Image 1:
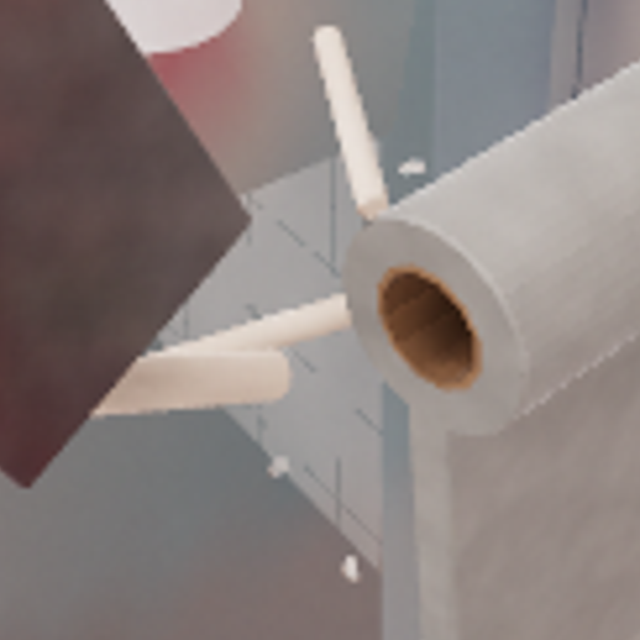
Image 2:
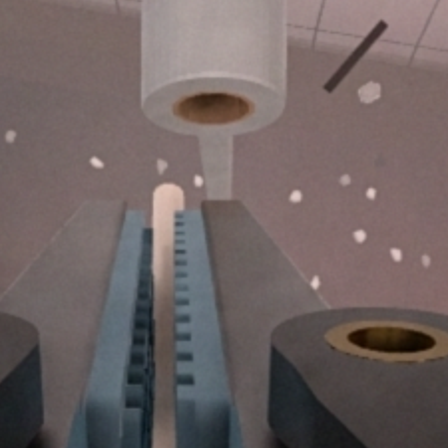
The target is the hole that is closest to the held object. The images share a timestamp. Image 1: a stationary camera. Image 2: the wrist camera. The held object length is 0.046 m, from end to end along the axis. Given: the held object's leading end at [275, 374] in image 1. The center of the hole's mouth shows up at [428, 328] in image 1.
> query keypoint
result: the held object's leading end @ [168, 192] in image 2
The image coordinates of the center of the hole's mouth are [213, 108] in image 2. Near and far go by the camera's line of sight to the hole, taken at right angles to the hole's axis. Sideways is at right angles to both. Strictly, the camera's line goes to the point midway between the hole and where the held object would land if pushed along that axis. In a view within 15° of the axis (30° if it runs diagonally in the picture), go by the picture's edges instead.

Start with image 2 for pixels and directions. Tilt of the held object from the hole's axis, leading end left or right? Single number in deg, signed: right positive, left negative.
0
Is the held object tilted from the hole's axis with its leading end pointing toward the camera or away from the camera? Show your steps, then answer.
If it were straight, the held object would be seen about 71° from end-on
It's seen about 43° from end-on
Its rear end leans 71 - 43 = 28° toward the camera, so its leading end points away from the camera
Answer: away
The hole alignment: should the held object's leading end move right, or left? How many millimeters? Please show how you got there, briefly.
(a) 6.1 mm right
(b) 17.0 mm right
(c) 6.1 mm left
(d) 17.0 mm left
Leading end at [168, 192], hole at [213, 108]
Gap along the axis ≈ 11.1 mm
Pushed straight in, it lands at [169, 114]
Its miss has a component of 43.8 px left
Scale that way ≈ 7.23 px/mm
Offset = 43.8 / 7.23 = 6.1 mm
Answer: a
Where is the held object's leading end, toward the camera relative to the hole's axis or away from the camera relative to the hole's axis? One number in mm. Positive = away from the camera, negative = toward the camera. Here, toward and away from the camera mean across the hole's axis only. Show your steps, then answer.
Image 2: leading end at [168, 192], hole at [213, 108]
Image 1: leading end at [275, 374], hole at [428, 328]
Let g be the gap along the axis, d the offset away from image 2's camera, and s the offset to the right in image 2
s ≈ -6.1 mm
In image 2 it looks 10.9 mm out along the axis: 0.92 g + 0.39 d + 0.01 s = 10.9
In image 1 it looks -3.4 mm across the axis (down is positive): 0.64 d + 0.77 s = -3.4
Solving: g = 11.1 mm, d = 2.0 mm
Answer: 2.0
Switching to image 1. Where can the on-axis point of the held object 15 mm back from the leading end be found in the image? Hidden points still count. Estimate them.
[142, 384]
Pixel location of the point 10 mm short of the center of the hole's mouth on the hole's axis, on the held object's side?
[338, 385]
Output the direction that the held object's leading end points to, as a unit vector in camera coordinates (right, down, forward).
[0.74, -0.01, 0.67]
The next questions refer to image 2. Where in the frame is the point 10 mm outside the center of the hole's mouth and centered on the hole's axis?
[212, 180]
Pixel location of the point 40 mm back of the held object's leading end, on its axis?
[164, 433]
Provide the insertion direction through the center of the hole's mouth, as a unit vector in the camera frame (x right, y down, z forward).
[0.01, -1.00, 0.05]
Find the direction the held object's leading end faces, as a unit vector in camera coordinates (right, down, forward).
[0.01, -0.86, 0.51]
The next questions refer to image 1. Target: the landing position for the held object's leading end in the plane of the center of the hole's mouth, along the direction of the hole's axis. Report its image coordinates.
[373, 313]
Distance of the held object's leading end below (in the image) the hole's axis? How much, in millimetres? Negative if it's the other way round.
-3.4
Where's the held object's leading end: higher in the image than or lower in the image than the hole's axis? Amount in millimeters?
higher, 3.4 mm
